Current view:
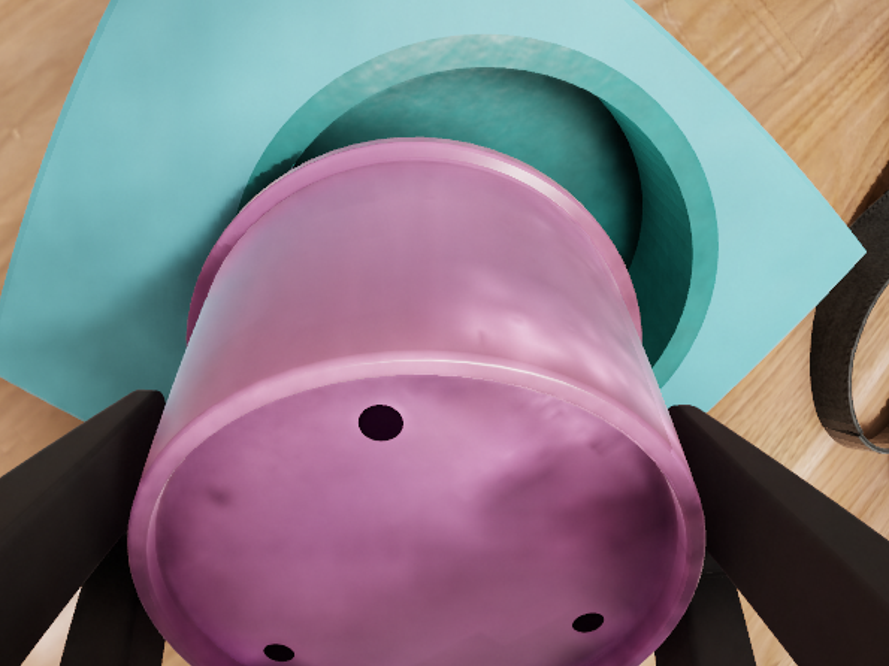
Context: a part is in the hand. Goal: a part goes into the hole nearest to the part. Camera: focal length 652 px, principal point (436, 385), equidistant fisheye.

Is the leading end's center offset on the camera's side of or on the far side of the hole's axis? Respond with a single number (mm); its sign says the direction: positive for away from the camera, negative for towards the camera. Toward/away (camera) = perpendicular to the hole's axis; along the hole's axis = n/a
3

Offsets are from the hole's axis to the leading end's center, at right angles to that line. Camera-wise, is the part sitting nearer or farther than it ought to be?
farther

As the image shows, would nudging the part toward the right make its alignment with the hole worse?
No

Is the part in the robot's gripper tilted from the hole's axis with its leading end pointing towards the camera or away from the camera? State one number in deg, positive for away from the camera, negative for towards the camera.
4

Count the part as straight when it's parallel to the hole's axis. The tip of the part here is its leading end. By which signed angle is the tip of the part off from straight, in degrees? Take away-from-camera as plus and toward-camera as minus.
+4°

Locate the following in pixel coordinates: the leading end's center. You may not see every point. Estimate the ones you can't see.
(414, 363)

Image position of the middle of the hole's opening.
(482, 291)

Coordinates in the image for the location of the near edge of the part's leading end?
(379, 138)

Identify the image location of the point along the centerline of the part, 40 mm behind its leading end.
(417, 604)

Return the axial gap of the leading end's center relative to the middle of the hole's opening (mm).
12 mm

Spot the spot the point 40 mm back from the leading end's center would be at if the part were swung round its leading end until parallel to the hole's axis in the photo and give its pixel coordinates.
(423, 624)

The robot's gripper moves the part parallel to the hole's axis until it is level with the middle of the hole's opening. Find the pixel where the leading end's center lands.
(412, 316)

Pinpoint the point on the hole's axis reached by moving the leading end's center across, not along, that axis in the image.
(492, 336)
